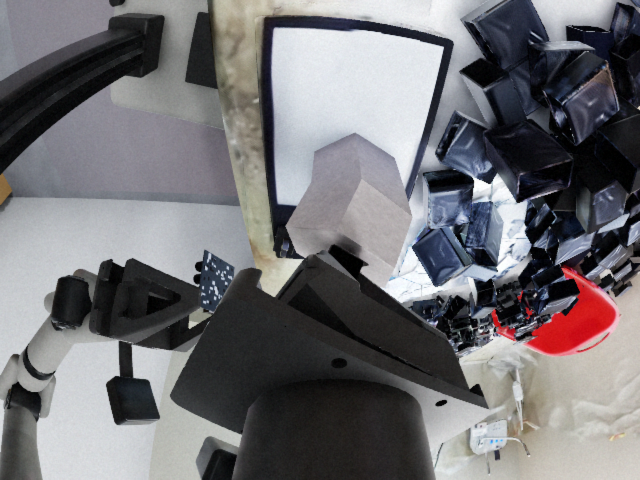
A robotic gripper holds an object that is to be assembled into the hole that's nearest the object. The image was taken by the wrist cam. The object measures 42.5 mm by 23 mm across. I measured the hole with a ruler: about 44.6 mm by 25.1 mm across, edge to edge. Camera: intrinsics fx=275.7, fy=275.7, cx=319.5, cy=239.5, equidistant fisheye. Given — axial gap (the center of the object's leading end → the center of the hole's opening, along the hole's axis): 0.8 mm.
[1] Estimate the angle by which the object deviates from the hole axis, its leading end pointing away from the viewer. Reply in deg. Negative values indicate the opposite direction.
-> +1
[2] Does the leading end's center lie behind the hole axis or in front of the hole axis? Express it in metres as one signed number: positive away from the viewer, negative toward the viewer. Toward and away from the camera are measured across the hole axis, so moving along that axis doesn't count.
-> -0.0026
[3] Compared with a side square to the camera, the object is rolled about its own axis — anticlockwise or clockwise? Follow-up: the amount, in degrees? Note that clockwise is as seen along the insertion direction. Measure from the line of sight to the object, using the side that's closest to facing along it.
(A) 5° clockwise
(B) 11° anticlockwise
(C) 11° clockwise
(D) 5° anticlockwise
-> C
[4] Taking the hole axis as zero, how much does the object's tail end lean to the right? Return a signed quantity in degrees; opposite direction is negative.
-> -1
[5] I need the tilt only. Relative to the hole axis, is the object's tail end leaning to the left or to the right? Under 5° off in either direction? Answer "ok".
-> ok
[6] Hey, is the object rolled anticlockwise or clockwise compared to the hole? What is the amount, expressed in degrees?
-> Anticlockwise, 8°
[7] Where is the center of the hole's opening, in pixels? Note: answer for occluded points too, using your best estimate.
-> (338, 259)
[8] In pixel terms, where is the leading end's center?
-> (338, 259)
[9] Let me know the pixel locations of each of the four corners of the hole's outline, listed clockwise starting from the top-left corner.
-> (311, 255), (337, 244), (370, 265), (338, 272)
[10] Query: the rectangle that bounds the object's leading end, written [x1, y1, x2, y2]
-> [315, 242, 365, 273]
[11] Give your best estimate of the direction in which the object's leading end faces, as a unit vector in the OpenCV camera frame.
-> [0.43, -0.82, 0.37]
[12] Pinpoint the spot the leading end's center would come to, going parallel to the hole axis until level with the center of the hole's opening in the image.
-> (338, 258)
